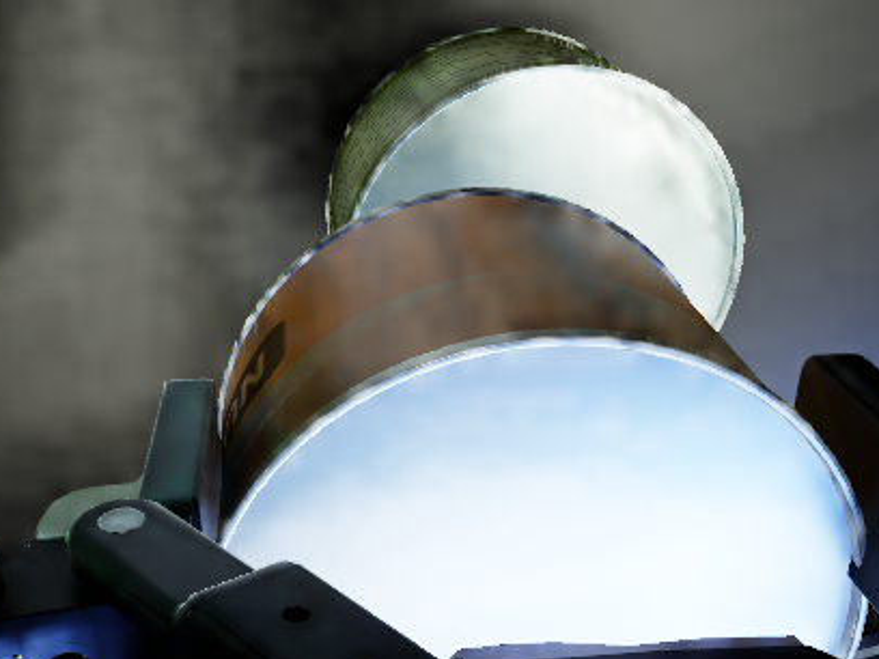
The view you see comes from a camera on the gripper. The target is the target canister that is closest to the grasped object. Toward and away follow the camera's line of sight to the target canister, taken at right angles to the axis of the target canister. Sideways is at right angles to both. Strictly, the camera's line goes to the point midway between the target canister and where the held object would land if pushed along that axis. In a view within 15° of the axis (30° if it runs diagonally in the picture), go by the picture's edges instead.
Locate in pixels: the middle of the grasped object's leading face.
(459, 430)

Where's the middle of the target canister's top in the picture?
(539, 276)

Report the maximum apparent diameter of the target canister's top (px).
423 px

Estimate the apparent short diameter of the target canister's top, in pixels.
370 px

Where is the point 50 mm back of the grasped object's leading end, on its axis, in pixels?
(510, 592)

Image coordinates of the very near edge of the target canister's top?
(454, 93)

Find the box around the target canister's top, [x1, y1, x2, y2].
[338, 64, 745, 455]

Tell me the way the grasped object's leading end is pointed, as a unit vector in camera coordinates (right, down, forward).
[0.02, -0.52, 0.86]

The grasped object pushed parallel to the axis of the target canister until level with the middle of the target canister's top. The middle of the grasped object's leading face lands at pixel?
(421, 319)

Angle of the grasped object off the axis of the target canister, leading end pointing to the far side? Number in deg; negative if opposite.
-0.8

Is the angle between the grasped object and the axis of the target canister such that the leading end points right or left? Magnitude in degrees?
Right, 0.8°
